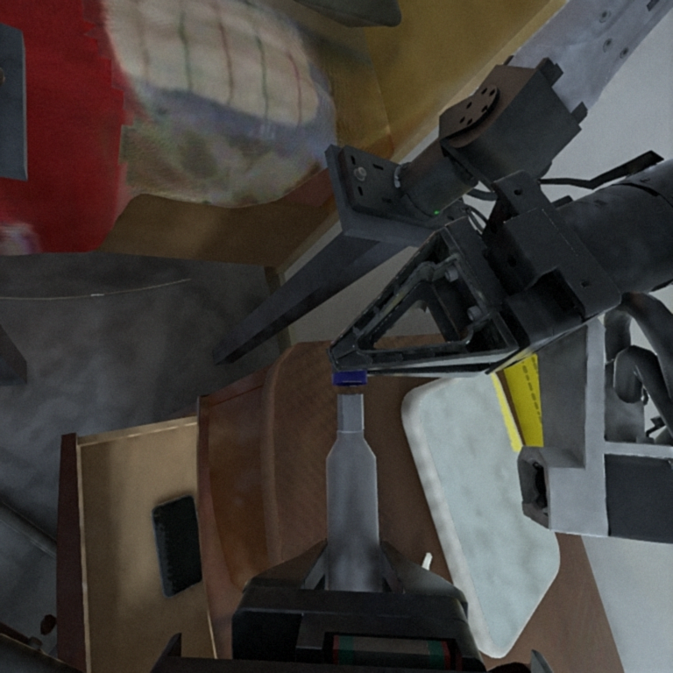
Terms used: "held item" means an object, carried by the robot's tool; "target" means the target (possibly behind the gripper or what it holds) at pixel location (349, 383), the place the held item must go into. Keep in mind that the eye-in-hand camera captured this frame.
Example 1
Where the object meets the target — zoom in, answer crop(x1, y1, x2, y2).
crop(290, 330, 430, 470)
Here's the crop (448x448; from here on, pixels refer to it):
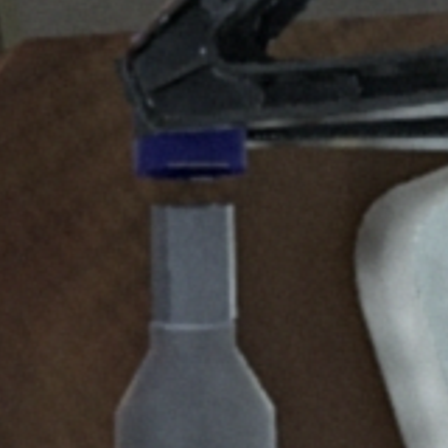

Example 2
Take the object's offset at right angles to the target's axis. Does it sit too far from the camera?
Yes.

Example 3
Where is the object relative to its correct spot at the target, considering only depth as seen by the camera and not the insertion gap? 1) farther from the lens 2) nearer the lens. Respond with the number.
1

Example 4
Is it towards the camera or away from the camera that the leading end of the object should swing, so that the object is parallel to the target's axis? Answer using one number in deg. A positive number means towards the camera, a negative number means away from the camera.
-9.3

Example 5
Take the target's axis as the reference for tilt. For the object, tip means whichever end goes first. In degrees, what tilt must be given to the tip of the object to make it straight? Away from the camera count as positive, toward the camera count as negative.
+9.3°

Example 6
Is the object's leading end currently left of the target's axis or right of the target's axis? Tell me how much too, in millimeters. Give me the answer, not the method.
0 mm

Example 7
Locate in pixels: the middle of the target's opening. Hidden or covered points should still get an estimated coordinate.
x=190, y=171

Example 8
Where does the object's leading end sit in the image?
x=191, y=205

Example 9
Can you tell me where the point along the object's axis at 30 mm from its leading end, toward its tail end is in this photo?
x=196, y=392

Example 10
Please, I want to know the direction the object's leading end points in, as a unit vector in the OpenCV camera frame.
[-0.02, -0.99, 0.12]

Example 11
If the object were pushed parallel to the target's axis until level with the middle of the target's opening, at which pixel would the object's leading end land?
x=191, y=180

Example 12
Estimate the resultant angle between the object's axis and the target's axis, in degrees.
9.3 degrees
